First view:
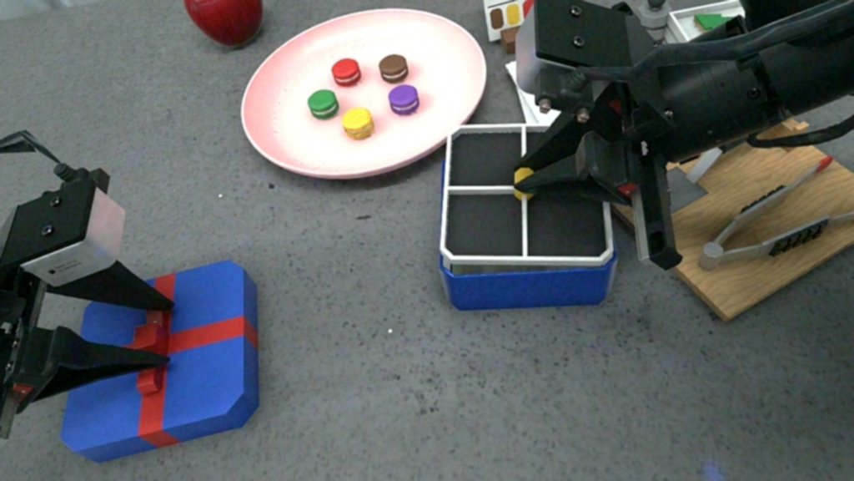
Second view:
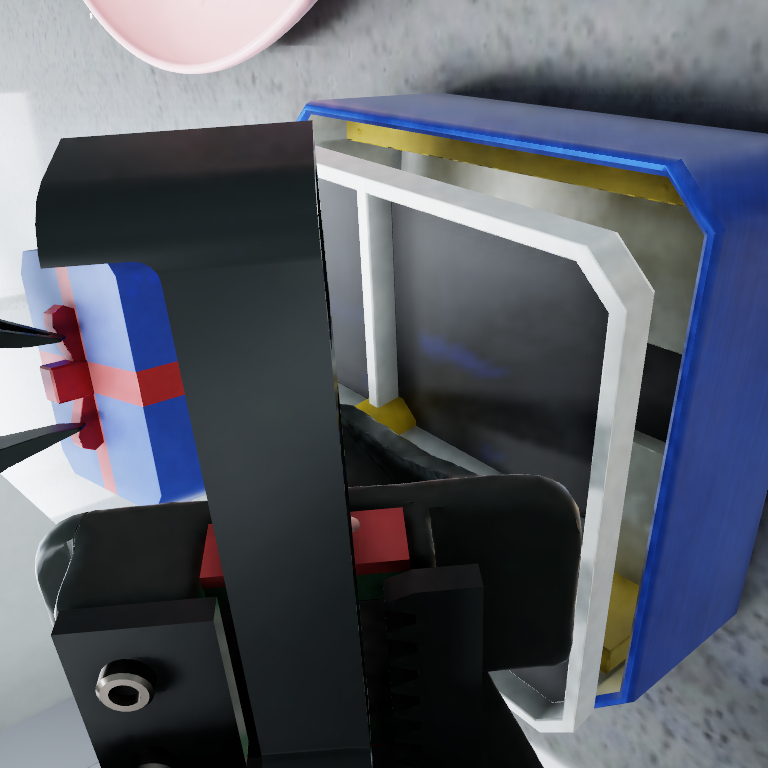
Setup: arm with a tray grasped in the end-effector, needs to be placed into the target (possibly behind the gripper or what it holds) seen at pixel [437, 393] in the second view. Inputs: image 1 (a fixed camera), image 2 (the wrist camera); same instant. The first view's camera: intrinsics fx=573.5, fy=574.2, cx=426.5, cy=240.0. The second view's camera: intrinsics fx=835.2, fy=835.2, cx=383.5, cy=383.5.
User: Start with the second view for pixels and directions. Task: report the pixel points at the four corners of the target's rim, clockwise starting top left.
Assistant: (286, 107), (716, 181), (614, 727), (295, 501)
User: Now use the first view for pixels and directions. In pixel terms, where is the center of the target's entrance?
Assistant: (521, 204)
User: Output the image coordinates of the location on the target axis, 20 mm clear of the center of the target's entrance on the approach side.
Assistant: (521, 186)
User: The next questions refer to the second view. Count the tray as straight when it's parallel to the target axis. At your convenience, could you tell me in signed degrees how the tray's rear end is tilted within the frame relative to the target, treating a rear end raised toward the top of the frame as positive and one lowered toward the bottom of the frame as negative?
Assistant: -8°
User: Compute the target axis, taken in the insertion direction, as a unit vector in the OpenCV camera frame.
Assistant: [0.75, -0.26, 0.61]
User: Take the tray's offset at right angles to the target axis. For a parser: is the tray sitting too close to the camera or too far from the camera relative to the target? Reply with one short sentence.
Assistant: It is too close to the camera.
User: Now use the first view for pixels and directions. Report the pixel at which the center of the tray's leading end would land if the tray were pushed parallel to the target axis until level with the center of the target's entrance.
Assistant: (524, 205)
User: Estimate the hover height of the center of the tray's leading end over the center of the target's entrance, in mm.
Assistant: 11.8
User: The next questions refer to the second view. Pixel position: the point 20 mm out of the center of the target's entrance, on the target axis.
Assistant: (371, 417)
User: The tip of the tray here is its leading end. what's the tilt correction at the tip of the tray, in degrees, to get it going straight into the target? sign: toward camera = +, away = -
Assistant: -3°
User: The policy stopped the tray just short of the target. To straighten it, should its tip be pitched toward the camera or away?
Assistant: Its tip should be pitched away from the camera.
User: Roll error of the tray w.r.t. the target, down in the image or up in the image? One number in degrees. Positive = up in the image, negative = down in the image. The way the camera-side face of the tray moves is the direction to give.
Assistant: -3
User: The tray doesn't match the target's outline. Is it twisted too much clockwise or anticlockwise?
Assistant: clockwise
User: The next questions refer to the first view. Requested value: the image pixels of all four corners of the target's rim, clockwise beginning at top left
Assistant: (444, 153), (592, 141), (616, 266), (441, 275)
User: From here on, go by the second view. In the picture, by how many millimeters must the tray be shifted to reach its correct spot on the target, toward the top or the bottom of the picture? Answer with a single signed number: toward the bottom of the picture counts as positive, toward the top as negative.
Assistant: -1.7 mm
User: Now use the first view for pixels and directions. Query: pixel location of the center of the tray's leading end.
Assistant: (524, 194)
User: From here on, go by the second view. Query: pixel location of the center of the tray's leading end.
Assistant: (404, 413)
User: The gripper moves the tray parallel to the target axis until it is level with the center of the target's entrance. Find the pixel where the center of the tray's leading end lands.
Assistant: (442, 398)
